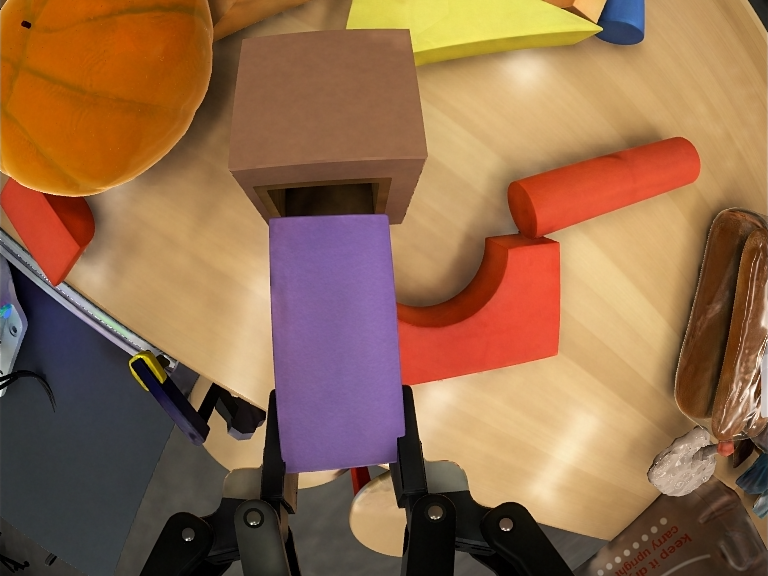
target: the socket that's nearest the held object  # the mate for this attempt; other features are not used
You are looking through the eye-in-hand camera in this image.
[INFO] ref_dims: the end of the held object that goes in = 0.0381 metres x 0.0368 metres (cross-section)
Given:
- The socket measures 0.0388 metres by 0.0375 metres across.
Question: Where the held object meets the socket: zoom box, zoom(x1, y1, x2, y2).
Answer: zoom(60, 140, 450, 530)
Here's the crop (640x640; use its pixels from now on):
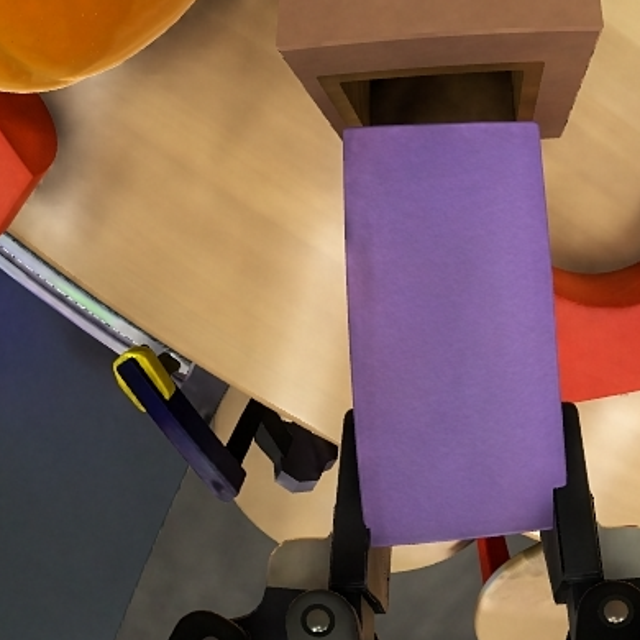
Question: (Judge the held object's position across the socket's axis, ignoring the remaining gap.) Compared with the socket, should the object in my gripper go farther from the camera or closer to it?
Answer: It should go farther from the camera.
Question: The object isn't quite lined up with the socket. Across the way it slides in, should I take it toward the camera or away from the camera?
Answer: away
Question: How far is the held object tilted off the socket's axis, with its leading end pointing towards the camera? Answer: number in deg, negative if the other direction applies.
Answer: -1
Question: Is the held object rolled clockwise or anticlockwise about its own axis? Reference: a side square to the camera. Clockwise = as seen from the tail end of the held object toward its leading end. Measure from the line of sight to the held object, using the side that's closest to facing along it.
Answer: Clockwise
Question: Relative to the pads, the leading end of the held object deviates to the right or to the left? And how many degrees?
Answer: 2° left
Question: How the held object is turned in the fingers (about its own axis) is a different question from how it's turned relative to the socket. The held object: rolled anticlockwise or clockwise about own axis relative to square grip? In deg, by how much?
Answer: 6° clockwise
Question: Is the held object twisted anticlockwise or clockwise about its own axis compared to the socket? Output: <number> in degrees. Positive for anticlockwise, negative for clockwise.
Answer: -7
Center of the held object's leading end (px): (437, 152)
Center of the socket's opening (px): (437, 108)
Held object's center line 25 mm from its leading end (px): (444, 270)
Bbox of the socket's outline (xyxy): [337, 69, 524, 139]
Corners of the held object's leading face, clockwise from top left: (342, 125), (540, 119), (509, 173), (357, 179)
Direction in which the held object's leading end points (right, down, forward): [-0.08, -0.99, 0.15]
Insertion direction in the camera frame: [-0.07, -0.99, 0.14]
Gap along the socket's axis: 12.6 mm
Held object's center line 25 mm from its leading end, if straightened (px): (443, 270)
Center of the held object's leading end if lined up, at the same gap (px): (439, 161)
